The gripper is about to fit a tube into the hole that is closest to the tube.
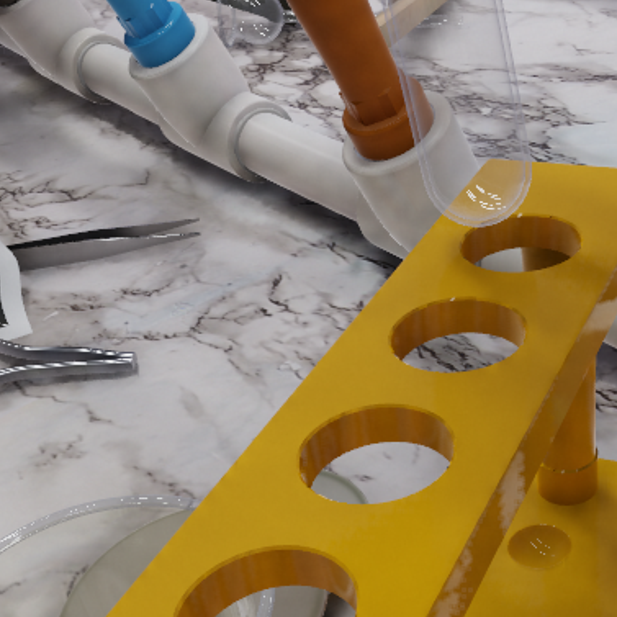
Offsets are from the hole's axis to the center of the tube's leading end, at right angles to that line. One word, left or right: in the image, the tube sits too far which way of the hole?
left
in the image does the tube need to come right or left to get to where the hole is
right
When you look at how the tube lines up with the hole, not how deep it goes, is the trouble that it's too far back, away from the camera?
Yes
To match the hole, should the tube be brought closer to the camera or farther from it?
Closer
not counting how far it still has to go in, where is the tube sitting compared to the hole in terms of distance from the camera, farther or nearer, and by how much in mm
farther, 1.4 mm
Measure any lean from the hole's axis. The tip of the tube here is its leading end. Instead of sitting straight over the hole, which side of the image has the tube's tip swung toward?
Right
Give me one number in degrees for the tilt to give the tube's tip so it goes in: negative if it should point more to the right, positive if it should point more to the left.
+7°
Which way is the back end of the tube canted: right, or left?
It's canted left.
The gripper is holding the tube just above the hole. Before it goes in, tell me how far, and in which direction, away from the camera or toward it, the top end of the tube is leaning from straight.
11 degrees, away from the camera
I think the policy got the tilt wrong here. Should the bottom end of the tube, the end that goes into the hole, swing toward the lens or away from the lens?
away
